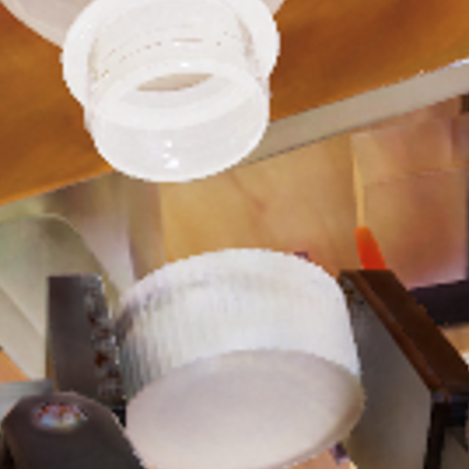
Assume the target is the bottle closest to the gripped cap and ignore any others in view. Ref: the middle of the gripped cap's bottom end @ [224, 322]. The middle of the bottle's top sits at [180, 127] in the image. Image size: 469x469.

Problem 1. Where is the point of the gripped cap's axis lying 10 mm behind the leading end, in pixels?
[236, 387]

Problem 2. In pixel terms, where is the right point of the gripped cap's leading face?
[344, 303]

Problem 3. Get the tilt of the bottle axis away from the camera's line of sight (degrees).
49.3°

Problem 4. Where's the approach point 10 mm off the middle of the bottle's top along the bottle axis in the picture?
[187, 181]

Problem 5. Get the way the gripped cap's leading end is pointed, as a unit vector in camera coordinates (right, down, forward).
[-0.05, -0.77, 0.64]

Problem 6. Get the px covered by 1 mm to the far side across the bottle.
4.6

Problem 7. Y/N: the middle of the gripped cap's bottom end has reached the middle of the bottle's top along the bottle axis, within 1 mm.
no

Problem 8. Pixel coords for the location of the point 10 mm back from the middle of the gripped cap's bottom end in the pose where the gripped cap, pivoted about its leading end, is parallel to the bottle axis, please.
[234, 390]

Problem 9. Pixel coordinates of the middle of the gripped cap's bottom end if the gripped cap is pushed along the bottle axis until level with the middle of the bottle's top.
[194, 123]

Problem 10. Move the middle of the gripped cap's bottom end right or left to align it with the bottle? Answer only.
left

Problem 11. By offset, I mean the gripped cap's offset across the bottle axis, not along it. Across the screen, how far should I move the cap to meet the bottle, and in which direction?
2 mm to the left

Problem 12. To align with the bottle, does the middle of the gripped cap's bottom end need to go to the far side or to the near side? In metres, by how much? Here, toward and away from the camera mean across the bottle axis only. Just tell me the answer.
0.000 m

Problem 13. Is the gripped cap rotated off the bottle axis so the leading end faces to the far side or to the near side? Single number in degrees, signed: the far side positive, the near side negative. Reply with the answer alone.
3.6
